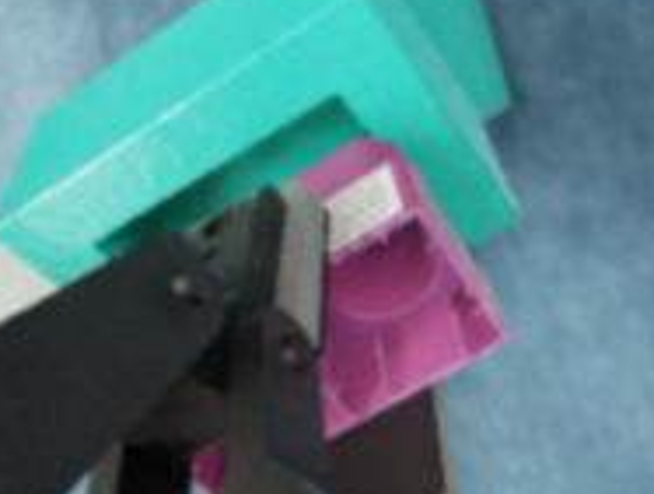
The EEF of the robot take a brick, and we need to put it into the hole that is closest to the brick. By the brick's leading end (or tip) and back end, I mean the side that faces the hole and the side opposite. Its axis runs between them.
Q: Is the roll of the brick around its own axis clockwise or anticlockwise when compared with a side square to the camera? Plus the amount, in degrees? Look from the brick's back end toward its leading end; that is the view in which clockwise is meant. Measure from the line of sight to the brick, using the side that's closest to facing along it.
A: anticlockwise, 31°
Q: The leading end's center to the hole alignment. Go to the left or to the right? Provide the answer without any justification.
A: left
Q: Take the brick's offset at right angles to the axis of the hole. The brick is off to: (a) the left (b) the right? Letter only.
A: b
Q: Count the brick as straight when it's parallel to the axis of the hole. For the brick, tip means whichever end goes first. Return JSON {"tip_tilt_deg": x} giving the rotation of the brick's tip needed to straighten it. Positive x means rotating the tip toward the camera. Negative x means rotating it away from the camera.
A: {"tip_tilt_deg": 10}
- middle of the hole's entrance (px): (256, 222)
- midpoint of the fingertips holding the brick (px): (325, 311)
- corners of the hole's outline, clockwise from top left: (90, 244), (337, 92), (422, 200), (191, 327)
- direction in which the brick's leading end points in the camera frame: [-0.08, -0.45, 0.89]
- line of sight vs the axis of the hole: 40°
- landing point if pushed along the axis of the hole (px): (297, 226)
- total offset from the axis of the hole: 8.9 mm
